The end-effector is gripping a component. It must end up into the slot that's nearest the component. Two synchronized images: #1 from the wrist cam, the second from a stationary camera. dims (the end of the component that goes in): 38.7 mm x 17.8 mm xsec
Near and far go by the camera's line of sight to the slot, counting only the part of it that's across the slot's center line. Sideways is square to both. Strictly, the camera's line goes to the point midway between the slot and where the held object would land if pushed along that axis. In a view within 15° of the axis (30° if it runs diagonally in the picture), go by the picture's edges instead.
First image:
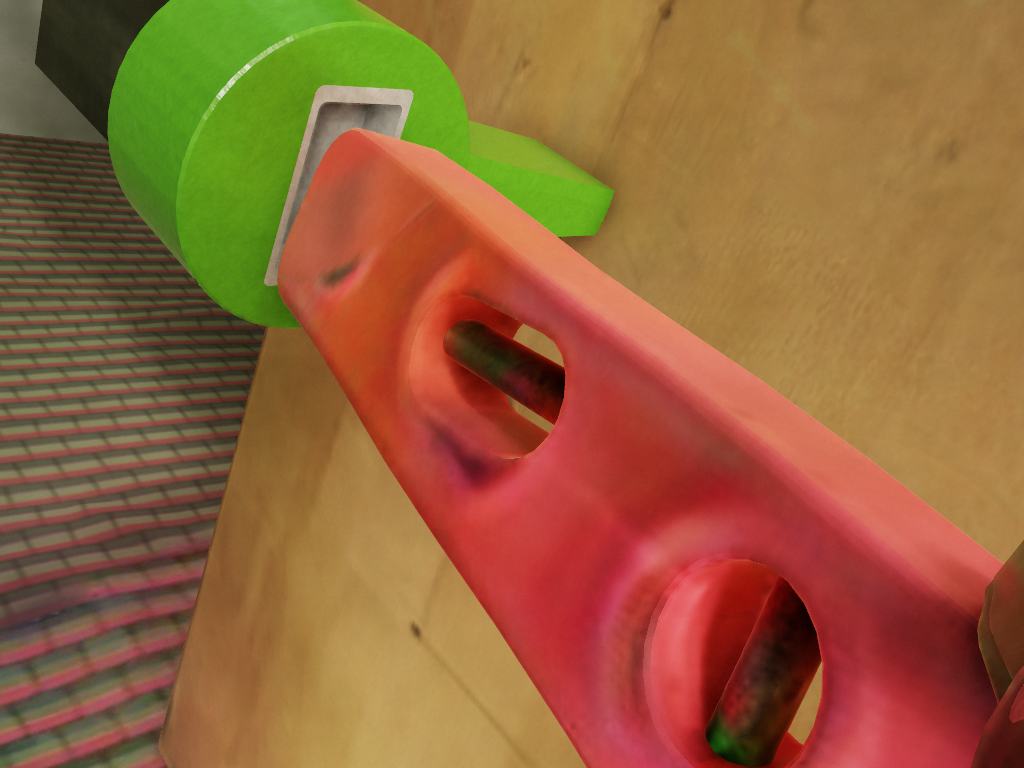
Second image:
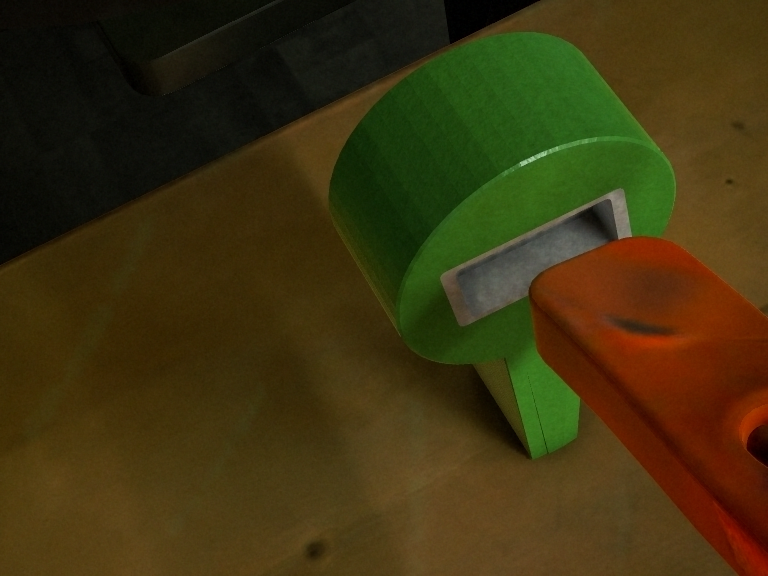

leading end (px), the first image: (342, 207)
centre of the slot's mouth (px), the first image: (338, 189)
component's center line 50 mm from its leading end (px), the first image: (445, 317)
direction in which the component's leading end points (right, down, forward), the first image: [-0.47, -0.49, 0.73]
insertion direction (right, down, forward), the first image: [-0.62, -0.56, 0.56]
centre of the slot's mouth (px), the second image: (539, 258)
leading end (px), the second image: (586, 279)
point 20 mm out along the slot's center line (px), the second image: (584, 322)
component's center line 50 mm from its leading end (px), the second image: (729, 416)
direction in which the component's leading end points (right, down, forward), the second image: [-0.46, -0.54, 0.71]
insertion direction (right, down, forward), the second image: [-0.43, -0.71, 0.55]
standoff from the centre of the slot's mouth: 16 mm
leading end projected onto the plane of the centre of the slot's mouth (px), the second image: (549, 227)
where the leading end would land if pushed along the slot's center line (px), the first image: (302, 173)

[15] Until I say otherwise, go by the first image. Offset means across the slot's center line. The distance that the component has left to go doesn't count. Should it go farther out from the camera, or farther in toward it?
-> Farther out from the camera, 10 mm.

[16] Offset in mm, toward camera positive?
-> 10 mm

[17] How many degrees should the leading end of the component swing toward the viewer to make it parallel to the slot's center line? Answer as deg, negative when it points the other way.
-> 13

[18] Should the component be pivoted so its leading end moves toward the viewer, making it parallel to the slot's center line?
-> yes

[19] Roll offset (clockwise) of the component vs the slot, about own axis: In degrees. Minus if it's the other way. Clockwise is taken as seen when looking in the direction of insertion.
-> 10

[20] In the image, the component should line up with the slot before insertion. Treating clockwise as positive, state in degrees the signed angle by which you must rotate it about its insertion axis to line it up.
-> -10°
